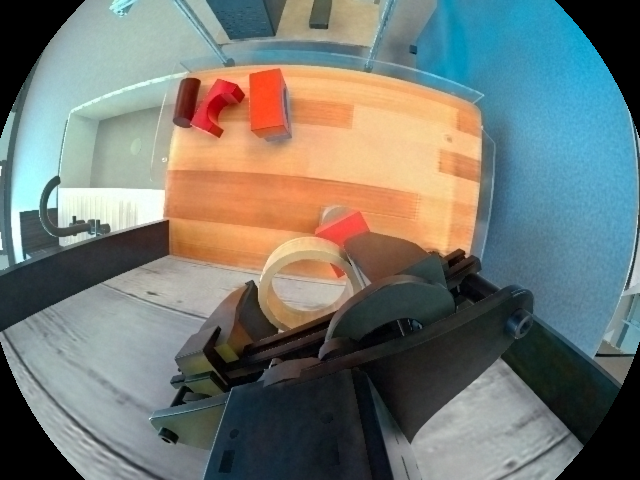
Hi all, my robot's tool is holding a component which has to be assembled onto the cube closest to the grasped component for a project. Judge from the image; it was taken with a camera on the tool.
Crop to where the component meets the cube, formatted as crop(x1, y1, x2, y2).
crop(180, 150, 400, 370)
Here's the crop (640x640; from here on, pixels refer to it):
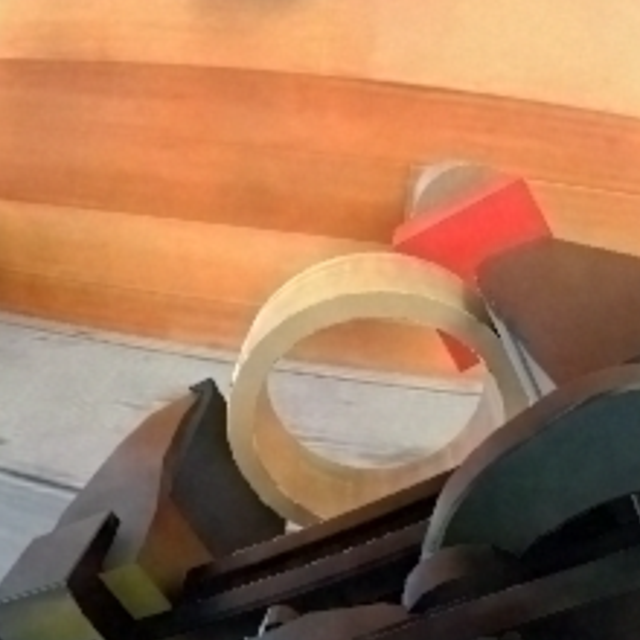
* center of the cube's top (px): [492, 278]
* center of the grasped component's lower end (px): [375, 379]
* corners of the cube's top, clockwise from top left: [389, 248], [524, 176], [589, 307], [459, 375]
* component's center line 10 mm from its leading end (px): [377, 413]
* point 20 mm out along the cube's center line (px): [505, 300]
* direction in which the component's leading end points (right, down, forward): [-0.07, -0.32, 0.95]

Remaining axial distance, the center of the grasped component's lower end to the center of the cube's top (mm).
Unclear when looking along the axis: probably 27 to 41 mm. A look from the side would help.
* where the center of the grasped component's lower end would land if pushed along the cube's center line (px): [385, 326]
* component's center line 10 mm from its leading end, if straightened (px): [371, 403]

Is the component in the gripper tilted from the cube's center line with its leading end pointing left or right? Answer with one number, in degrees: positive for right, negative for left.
-5

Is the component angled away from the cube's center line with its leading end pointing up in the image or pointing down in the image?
up

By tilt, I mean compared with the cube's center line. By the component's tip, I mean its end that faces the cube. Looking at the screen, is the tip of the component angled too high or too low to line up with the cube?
Too high

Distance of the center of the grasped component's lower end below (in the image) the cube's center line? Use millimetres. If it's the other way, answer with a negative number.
9.7

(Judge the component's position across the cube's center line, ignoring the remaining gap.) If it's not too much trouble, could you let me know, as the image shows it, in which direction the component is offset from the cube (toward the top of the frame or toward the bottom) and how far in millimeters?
Toward the bottom of the frame, 9.7 mm

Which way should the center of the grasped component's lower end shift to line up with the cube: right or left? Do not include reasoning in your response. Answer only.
right
